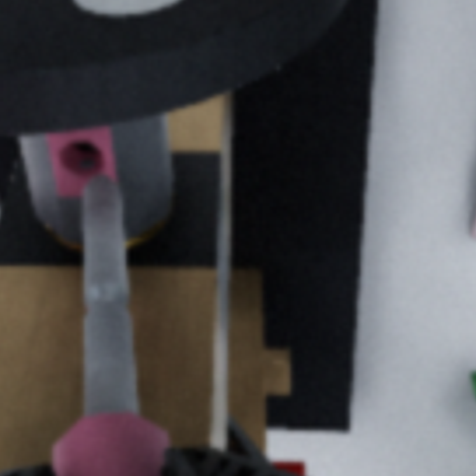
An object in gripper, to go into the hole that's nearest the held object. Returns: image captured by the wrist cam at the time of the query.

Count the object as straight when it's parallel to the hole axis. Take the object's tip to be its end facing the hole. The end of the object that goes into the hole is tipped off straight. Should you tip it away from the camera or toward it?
toward
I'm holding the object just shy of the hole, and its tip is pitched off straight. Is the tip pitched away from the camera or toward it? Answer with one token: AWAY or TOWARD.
AWAY
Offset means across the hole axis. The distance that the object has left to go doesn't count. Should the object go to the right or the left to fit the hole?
It should go to the left.
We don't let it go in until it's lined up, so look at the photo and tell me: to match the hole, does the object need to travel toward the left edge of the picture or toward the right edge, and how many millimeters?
Toward the left edge, 3.9 mm
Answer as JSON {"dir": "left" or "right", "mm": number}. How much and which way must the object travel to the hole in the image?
{"dir": "left", "mm": 3.9}
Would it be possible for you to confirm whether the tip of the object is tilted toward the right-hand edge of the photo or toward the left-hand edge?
It is tilted toward the left-hand edge.
